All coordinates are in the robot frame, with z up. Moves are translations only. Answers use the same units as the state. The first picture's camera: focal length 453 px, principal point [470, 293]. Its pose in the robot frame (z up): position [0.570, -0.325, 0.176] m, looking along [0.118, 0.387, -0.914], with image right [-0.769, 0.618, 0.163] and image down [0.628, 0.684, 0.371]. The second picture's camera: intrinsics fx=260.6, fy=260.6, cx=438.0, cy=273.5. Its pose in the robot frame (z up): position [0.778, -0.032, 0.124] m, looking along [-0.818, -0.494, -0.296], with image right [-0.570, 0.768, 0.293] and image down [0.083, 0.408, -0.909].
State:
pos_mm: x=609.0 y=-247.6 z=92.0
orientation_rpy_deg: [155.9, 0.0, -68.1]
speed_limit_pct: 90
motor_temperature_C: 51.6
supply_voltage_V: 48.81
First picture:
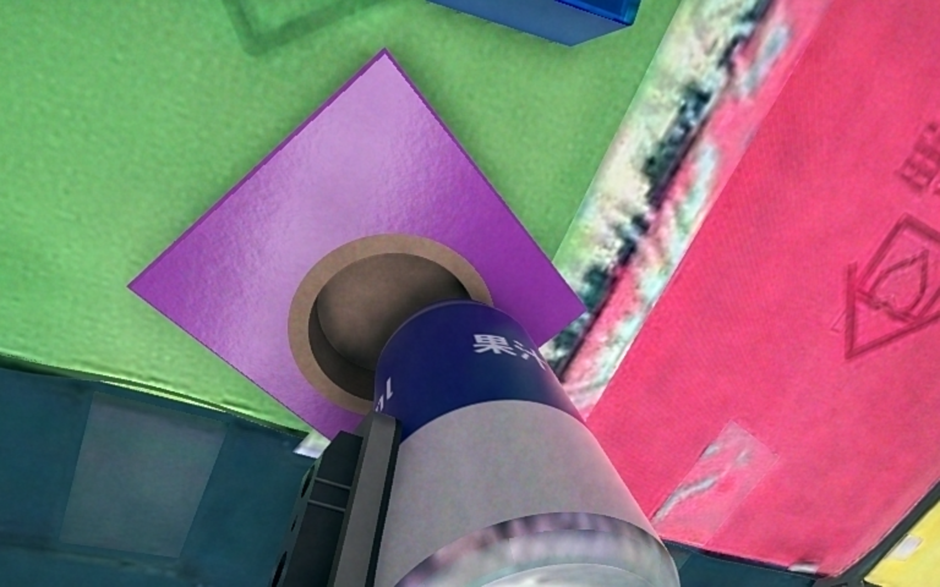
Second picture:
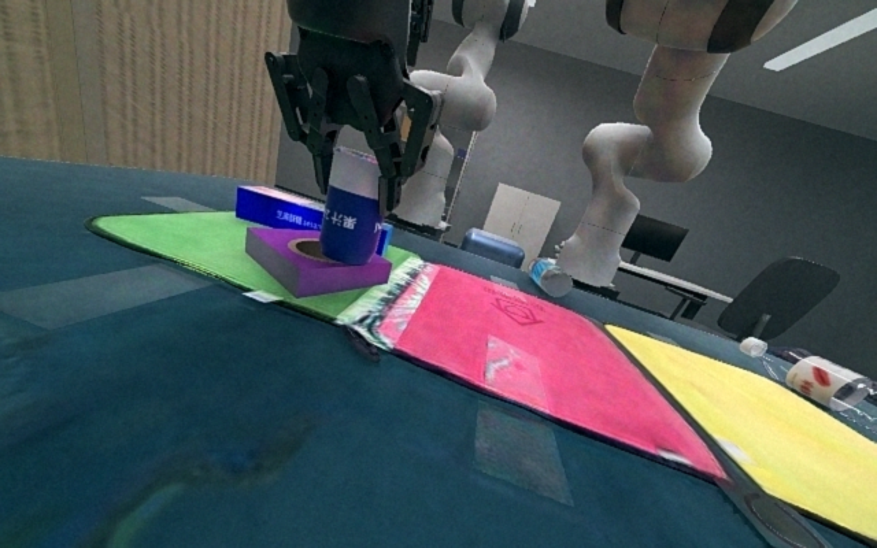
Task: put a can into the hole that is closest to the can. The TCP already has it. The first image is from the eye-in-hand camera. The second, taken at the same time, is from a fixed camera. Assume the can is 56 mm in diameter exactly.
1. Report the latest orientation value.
[155.9, 0.0, -68.1]
